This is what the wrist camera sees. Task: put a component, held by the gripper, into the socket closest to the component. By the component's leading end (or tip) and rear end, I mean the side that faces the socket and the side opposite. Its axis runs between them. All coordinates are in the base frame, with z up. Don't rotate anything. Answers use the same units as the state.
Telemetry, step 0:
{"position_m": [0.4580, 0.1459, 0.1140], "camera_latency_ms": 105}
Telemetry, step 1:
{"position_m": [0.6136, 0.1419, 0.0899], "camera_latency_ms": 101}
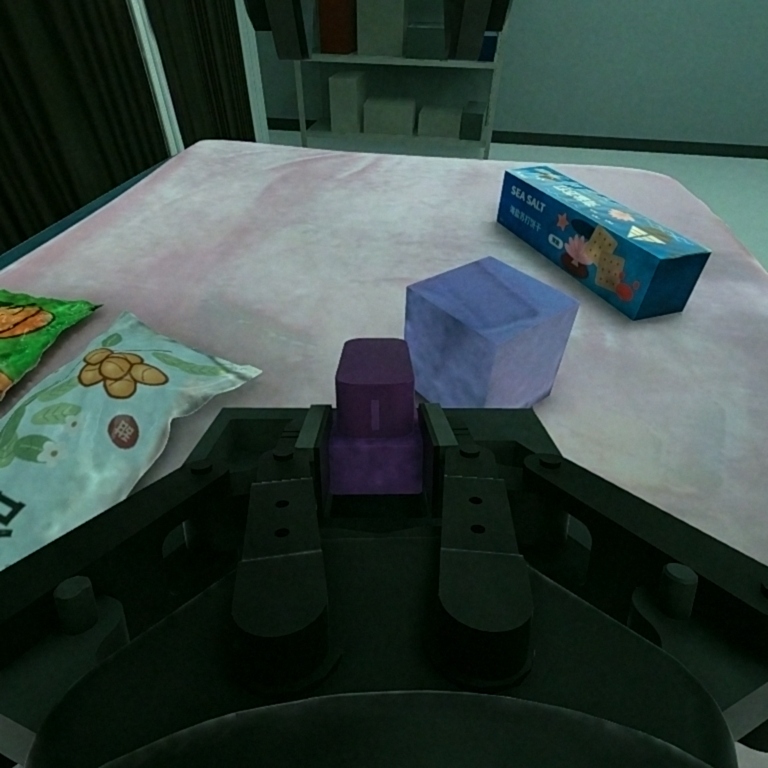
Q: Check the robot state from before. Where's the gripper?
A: [0.6136, 0.1419, 0.0899]

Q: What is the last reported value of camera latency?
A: 101 ms
